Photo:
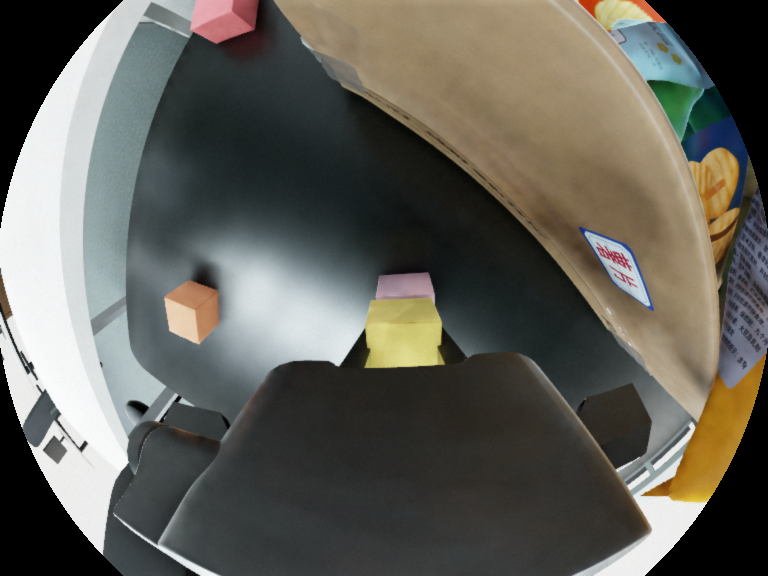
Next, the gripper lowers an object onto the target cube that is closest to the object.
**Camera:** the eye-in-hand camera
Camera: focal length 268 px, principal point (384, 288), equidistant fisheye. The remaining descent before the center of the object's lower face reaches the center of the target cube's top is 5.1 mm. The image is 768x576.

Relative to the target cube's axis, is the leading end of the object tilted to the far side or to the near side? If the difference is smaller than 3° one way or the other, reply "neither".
far side

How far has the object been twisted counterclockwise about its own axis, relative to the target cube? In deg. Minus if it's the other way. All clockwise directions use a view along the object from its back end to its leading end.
-2

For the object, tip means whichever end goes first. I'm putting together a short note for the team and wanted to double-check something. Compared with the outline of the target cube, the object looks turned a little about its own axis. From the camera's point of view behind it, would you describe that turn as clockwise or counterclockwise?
Clockwise
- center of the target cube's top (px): (406, 320)
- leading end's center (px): (402, 326)
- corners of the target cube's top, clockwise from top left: (375, 296), (435, 292), (435, 342), (381, 345)
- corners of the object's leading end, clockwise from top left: (370, 299), (431, 297), (431, 350), (374, 352)
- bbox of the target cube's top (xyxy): [375, 292, 435, 345]
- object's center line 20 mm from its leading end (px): (403, 341)
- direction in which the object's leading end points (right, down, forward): [0.04, -0.27, 0.96]
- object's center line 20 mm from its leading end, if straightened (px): (402, 346)
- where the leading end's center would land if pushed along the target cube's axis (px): (402, 321)
